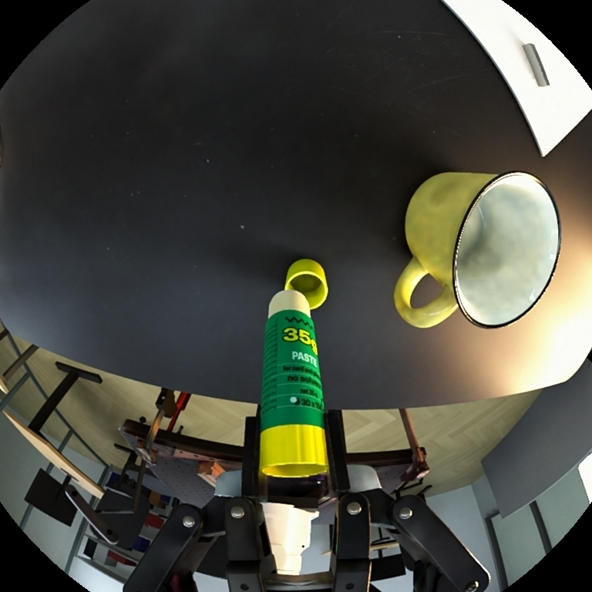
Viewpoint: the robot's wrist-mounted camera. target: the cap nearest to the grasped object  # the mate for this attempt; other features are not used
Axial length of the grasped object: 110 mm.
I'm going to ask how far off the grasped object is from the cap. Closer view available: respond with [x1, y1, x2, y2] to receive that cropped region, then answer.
[210, 220, 420, 430]
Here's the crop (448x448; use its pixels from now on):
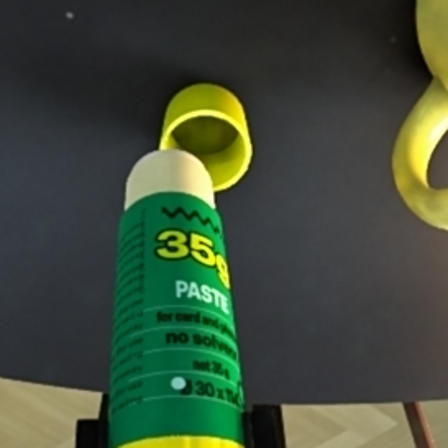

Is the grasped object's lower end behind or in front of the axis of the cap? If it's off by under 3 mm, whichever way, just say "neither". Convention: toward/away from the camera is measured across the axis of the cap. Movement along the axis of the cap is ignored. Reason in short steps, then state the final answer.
Leading end at [168, 178], cap at [205, 152]
Gap along the axis ≈ 8.8 mm
Pushed straight in, it lands at [170, 166]
Its miss has a component of 15.1 px away from the viewer
Scale that way ≈ 2.64 px/mm
Offset = 15.1 / 2.64 = 5.7 mm
Answer: behind

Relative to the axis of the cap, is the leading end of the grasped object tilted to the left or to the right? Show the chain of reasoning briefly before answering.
Leading end at [168, 178]
50 mm back along its center line: [172, 301]
If it were straight, that would be at [157, 277]
The difference has a component of 15.3 px to the right
At about 3.98 px/mm, that's 15.3 / 3.98 = 3.8 mm
Its back end leans asin(3.8 / 50) = 4° that way, so its leading end points to the left
Answer: left

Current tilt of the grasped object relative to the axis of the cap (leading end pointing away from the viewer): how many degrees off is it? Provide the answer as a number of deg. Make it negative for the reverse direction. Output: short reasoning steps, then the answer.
Leading end at [168, 178]
50 mm back along its center line: [172, 301]
If it were straight, that would be at [157, 277]
The difference has a component of 25.5 px away from the viewer
At about 2.97 px/mm, that's 25.5 / 2.97 = 8.6 mm
Its back end leans asin(8.6 / 50) = 10° that way, so its leading end points toward the viewer
Answer: -10
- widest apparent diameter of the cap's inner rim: 82 px
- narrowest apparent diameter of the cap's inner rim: 73 px
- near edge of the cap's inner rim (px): [207, 114]
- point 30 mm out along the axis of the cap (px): [205, 199]
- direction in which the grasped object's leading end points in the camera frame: [-0.04, -0.61, 0.79]
